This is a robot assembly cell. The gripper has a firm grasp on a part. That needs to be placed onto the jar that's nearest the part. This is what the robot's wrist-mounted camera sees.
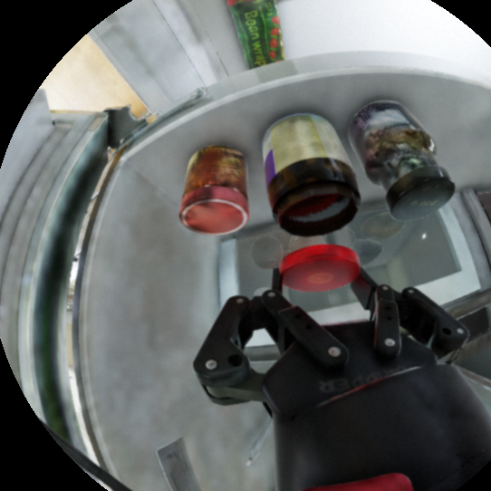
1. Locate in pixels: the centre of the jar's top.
(319, 218)
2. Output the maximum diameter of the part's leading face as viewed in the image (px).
80 px
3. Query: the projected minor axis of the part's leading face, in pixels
37 px
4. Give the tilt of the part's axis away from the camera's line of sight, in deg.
63 degrees
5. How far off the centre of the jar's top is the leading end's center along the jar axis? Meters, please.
0.0234 m
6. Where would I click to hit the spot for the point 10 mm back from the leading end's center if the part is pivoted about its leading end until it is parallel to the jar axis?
(321, 277)
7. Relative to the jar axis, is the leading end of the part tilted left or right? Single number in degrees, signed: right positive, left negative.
3
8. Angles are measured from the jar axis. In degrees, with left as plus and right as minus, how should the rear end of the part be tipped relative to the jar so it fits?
-3°
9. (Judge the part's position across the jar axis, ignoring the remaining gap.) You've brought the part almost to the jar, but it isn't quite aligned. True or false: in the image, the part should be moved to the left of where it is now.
False
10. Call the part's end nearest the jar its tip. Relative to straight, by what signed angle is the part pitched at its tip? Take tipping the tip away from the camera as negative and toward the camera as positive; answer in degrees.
-11°
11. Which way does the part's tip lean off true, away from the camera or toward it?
Away
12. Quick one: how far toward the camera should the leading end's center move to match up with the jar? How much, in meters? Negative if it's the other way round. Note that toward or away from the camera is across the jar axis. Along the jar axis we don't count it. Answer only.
0.0332
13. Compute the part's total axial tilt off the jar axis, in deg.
11 degrees
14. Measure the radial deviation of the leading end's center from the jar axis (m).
0.0340 m
